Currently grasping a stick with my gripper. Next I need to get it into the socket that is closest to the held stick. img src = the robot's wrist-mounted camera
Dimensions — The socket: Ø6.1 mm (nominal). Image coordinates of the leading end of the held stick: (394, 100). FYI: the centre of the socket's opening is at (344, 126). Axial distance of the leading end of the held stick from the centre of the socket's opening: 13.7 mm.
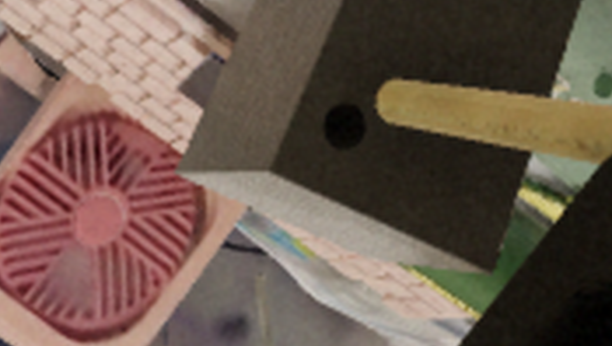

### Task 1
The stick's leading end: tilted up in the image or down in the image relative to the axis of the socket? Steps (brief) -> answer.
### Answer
Leading end at (394, 100)
30 mm back along its center line: (520, 121)
If it were straight, that would be at (525, 84)
The difference has a component of 35.7 px down in the image
At about 9.93 px/mm, that's 35.7 / 9.93 = 3.6 mm
Its back end leans asin(3.6 / 30) = 7° that way, so its leading end points up in the image
Answer: up
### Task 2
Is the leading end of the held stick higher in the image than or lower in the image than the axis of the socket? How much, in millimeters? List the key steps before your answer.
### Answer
Leading end at (394, 100), socket at (344, 126)
Gap along the axis ≈ 13.7 mm
Pushed straight in, it lands at (347, 106)
Its miss has a component of 19.2 px up in the image
Scale that way ≈ 7.64 px/mm
Offset = 19.2 / 7.64 = 2.5 mm
Answer: higher, 2.5 mm
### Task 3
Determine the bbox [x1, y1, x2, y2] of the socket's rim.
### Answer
[323, 102, 365, 149]
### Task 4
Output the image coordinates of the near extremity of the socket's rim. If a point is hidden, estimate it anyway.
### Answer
(323, 128)
